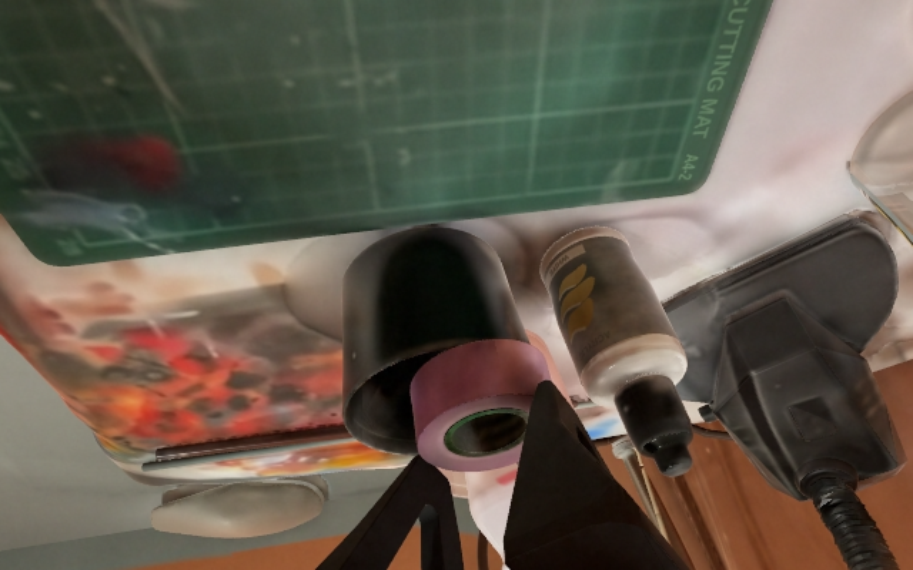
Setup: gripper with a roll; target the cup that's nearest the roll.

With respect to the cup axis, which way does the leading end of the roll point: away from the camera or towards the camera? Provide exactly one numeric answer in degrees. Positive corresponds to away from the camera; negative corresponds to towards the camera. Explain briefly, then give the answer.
If it were straight, the roll would be seen about 58° from end-on
It's seen about 56° from end-on
Its tail end leans 58 - 56 = 2° towards the camera, so its leading end points away from the camera
So: 2

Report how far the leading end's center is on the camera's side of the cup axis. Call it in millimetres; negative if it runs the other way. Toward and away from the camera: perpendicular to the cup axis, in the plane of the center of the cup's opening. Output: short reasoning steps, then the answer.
Leading end at (479, 381), cup at (445, 407)
Gap along the axis ≈ 1.4 mm
Pushed straight in, it lands at (478, 377)
Its miss has a component of 21.8 px towards the camera
Scale that way ≈ 1.68 px/mm
Offset = 21.8 / 1.68 = 13.0 mm
So: 13.0
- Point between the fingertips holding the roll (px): (491, 433)
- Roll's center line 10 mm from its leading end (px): (486, 409)
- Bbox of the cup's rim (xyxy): [346, 347, 541, 454]
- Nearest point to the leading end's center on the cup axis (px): (446, 410)
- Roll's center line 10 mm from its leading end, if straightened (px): (486, 410)
